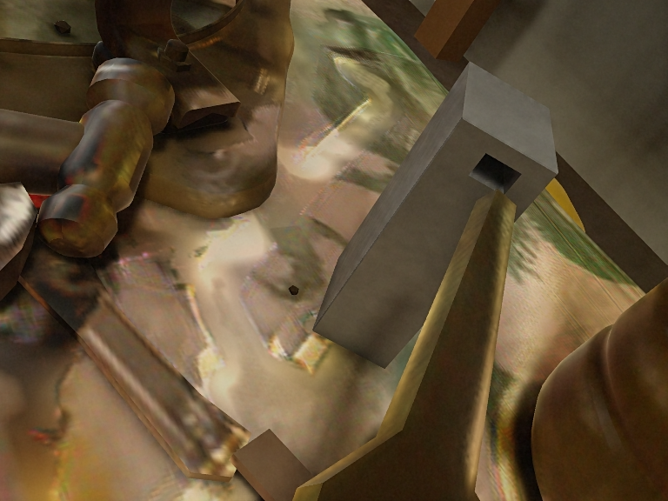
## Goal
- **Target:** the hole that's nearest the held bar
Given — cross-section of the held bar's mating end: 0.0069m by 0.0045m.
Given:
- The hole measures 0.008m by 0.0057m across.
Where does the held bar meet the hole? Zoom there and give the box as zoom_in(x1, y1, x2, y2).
zoom_in(350, 30, 660, 340)
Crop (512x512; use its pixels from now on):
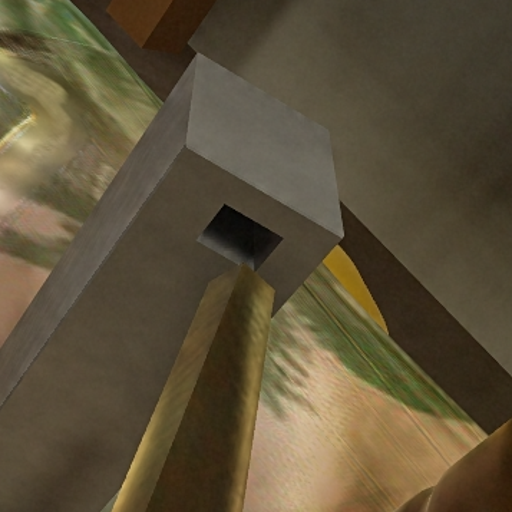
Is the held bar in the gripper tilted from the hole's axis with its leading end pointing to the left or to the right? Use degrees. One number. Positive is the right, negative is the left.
+8
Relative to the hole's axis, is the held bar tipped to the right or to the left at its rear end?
left
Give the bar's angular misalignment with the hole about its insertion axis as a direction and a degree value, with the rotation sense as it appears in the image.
clockwise 16 deg
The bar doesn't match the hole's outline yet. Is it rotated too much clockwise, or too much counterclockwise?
It's rotated too much clockwise.
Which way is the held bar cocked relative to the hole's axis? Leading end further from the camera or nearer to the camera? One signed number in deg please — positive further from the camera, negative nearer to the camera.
-7
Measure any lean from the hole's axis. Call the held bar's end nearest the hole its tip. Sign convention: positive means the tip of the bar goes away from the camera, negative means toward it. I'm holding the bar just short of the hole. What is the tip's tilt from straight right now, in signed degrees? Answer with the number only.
-7
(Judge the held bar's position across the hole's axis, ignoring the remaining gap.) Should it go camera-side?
No.
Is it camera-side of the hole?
Yes.
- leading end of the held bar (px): (242, 285)
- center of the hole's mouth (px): (239, 239)
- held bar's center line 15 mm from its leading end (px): (215, 384)
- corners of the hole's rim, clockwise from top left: (224, 203), (283, 238), (254, 273), (196, 240)
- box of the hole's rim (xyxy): [196, 203, 283, 273]
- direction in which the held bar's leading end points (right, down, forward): [0.34, -0.66, 0.67]
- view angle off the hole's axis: 28 deg
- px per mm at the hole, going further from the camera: 7.7
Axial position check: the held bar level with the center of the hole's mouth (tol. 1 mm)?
no
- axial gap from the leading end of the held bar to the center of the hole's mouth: 15.2 mm
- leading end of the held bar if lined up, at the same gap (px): (237, 309)
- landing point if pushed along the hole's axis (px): (243, 216)
